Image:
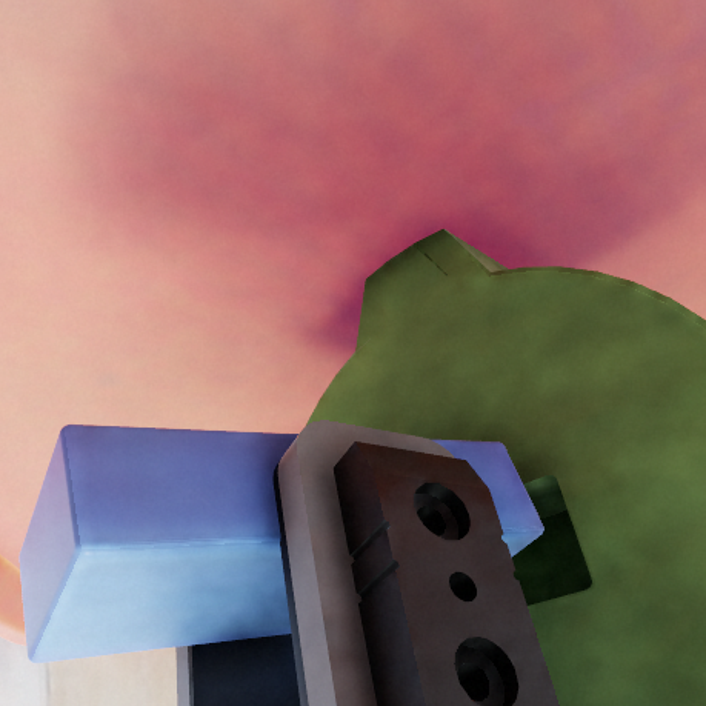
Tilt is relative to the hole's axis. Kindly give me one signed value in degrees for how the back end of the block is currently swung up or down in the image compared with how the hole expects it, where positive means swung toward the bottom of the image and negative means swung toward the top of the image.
+6°

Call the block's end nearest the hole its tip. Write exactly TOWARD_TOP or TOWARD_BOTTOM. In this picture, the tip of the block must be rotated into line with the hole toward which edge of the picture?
TOWARD_BOTTOM

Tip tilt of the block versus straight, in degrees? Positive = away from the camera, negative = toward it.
-17°

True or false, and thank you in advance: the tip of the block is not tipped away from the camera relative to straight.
True

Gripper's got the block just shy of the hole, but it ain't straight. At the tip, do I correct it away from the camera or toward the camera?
Away

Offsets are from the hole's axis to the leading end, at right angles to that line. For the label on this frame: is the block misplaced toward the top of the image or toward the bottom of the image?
Top

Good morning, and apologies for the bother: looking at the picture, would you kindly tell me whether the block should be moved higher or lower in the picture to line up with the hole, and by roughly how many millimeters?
Lower, by 3.5 mm

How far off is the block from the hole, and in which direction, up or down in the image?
3.5 mm up

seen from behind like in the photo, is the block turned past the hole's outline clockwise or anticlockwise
anticlockwise
